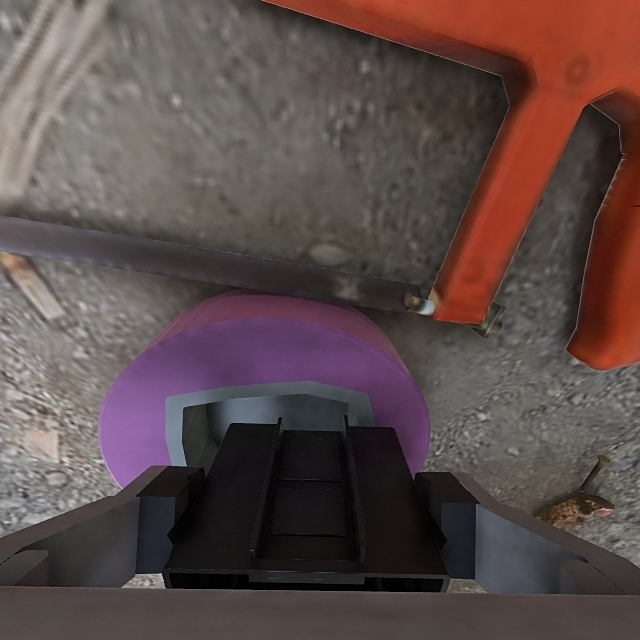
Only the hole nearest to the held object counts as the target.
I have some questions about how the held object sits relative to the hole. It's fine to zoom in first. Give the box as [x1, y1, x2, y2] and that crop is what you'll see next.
[100, 210, 490, 600]
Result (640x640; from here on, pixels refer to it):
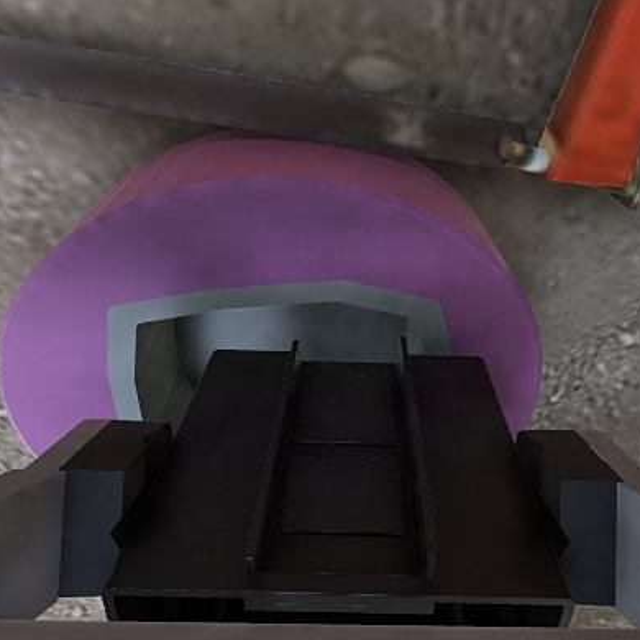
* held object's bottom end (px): (345, 453)
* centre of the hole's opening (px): (285, 412)
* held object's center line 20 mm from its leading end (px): (342, 540)
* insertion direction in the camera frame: [-0.07, -0.44, 0.89]
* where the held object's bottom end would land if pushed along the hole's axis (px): (344, 423)
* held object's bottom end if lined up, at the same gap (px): (282, 443)
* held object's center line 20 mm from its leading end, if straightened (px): (349, 547)

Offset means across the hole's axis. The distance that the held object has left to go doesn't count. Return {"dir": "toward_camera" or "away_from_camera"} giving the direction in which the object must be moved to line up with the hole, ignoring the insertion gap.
{"dir": "toward_camera"}

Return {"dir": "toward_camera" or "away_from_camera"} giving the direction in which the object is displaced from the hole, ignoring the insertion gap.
{"dir": "away_from_camera"}

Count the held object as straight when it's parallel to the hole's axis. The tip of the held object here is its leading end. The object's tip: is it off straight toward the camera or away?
Away, by 7°.
